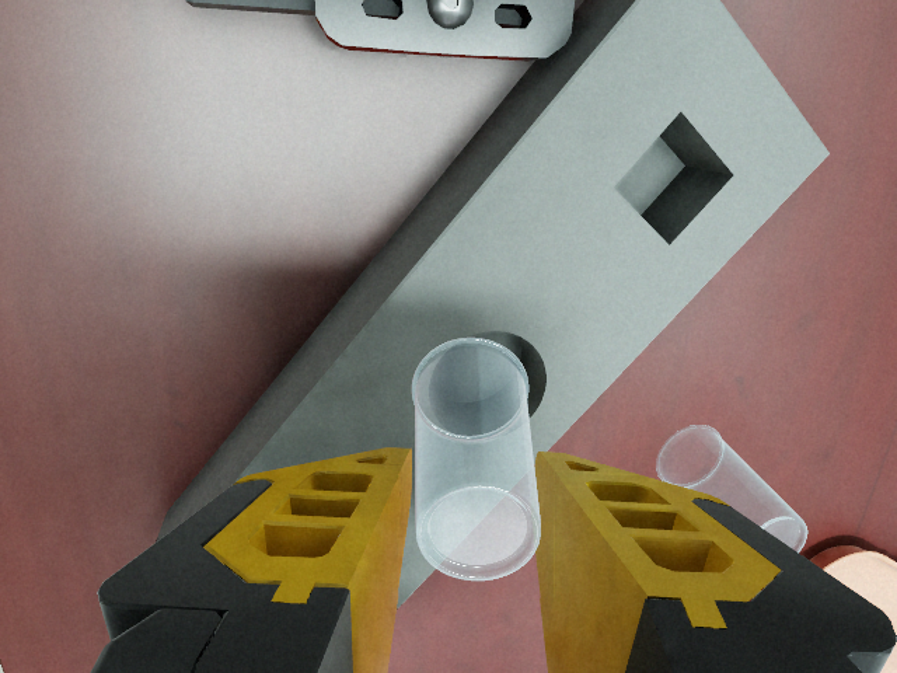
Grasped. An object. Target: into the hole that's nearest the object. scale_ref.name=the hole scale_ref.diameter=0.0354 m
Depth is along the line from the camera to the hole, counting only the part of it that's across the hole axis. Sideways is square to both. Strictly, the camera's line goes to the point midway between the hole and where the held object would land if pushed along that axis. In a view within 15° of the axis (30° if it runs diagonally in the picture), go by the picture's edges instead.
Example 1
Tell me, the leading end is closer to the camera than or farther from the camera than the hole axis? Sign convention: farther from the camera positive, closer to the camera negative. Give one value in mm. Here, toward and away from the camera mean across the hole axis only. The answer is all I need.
-7.6

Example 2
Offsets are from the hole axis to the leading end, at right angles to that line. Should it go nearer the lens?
No

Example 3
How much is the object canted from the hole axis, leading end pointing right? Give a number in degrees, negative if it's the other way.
11

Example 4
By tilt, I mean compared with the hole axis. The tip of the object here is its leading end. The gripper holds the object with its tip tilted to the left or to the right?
The tip is tilted to the right.

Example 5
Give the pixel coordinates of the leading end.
(470, 389)

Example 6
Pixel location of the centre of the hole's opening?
(488, 387)

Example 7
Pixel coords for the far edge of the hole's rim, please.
(512, 432)

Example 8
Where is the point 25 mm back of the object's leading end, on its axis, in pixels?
(473, 442)

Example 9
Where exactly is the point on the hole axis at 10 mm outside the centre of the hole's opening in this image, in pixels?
(498, 404)

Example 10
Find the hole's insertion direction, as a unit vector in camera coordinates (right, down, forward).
[-0.20, -0.37, 0.91]

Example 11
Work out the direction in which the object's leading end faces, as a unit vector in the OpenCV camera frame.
[0.01, -0.41, 0.91]

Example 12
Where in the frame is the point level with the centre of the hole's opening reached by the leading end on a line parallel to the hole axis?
(463, 375)

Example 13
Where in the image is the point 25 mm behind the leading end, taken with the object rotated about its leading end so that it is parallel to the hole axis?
(494, 438)

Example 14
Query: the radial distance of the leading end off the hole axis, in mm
9.0
